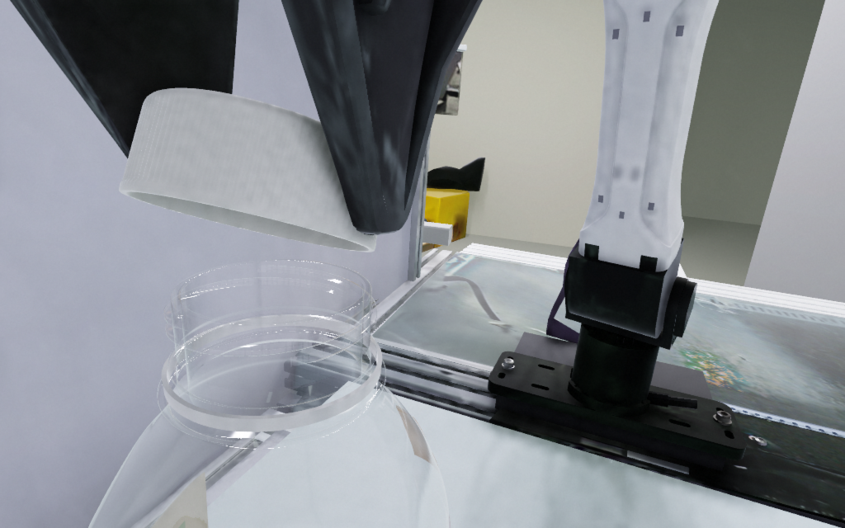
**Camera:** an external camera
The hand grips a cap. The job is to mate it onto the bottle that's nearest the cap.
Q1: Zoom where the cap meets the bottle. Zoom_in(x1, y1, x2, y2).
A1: zoom_in(10, 0, 460, 450)
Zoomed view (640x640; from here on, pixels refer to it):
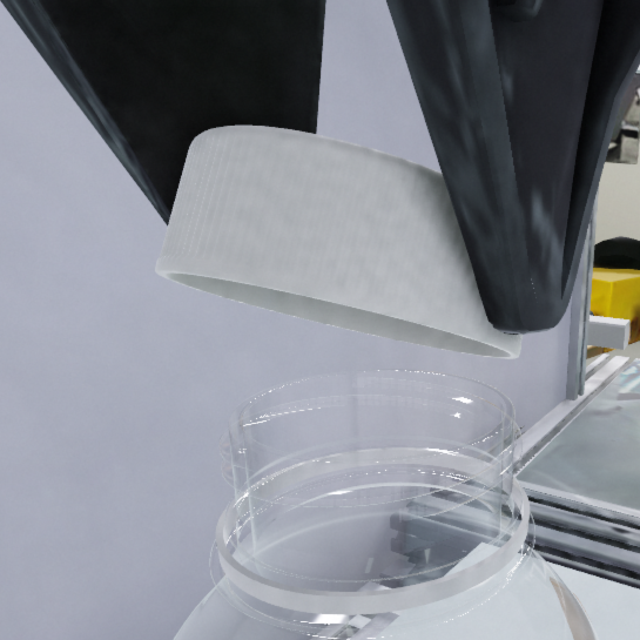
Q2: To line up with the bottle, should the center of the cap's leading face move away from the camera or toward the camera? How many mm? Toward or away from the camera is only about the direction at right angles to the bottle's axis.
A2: 3.5 mm away
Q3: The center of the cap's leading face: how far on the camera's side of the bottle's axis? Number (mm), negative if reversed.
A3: 3.5
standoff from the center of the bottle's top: 12.9 mm
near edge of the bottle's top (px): x=384, y=463
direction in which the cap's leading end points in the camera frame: [-0.21, 0.98, -0.06]
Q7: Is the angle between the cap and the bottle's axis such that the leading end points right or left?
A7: left
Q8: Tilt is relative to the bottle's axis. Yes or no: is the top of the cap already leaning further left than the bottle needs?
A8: no
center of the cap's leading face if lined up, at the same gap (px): x=377, y=315
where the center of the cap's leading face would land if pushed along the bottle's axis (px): x=356, y=416
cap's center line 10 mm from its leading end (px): x=370, y=245
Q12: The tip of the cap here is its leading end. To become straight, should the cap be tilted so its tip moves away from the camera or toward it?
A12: It should be tilted so its tip moves away from the camera.
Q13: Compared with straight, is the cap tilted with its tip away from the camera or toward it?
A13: It's tilted with its tip toward the camera.
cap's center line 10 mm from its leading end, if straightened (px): x=349, y=241
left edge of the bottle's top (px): x=228, y=413
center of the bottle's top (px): x=380, y=406
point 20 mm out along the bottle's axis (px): x=376, y=261
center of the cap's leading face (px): x=352, y=321
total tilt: 22.0°
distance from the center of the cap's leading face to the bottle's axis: 4.7 mm
